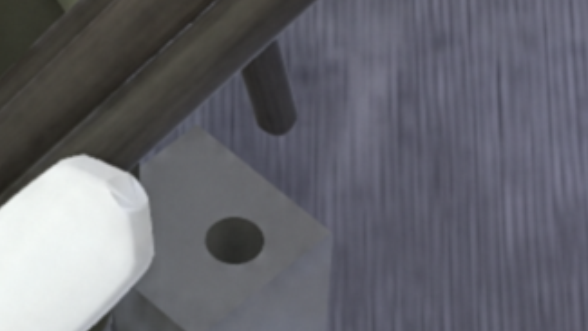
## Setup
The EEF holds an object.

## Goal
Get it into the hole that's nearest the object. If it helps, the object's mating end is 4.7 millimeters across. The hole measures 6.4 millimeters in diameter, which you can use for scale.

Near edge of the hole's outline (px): (233, 264)
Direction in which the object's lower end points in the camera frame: [0.23, 0.56, 0.79]
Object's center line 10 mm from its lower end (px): (262, 64)
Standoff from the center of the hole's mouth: 20.5 mm
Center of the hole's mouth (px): (234, 240)
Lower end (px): (279, 124)
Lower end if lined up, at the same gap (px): (238, 122)
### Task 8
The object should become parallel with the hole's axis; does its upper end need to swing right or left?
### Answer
Right
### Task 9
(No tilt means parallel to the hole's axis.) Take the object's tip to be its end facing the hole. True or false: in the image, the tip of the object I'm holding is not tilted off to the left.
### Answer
True
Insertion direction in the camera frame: [0.03, 0.58, 0.81]
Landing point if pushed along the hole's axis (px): (273, 242)
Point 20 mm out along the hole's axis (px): (238, 125)
